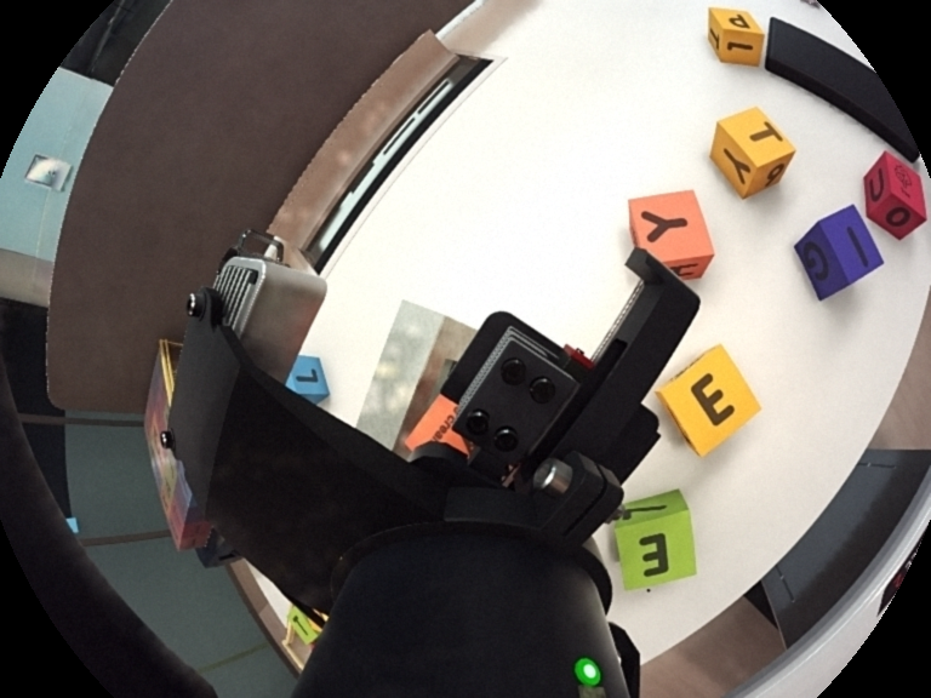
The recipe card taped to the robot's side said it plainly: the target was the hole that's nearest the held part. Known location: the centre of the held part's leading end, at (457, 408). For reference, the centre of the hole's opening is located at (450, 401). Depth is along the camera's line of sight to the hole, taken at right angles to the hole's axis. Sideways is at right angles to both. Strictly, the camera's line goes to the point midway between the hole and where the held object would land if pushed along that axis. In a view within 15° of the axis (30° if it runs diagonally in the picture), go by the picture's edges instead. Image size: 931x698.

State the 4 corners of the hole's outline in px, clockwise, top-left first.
(445, 358), (482, 366), (454, 434), (412, 441)
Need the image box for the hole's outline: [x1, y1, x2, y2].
[412, 358, 482, 441]
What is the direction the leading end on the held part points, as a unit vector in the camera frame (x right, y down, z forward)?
[-0.67, -0.54, 0.51]
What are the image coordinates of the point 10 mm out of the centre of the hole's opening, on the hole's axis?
(464, 408)
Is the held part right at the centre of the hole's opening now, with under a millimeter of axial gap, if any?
no
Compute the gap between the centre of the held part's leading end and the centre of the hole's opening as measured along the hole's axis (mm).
15.6 mm
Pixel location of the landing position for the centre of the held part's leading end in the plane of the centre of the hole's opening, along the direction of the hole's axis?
(434, 396)
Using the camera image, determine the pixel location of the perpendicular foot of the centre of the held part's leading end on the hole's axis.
(472, 412)
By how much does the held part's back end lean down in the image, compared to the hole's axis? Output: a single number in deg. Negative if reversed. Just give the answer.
14
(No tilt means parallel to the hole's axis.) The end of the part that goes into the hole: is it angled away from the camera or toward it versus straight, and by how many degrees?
Away from the camera, 2°
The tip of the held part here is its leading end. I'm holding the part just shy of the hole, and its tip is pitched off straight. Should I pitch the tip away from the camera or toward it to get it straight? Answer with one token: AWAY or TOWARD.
TOWARD
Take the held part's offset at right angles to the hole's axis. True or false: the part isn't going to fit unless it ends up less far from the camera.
False
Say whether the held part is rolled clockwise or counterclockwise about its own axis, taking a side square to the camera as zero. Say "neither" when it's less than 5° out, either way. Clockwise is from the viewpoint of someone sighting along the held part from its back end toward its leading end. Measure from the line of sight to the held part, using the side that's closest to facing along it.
counterclockwise
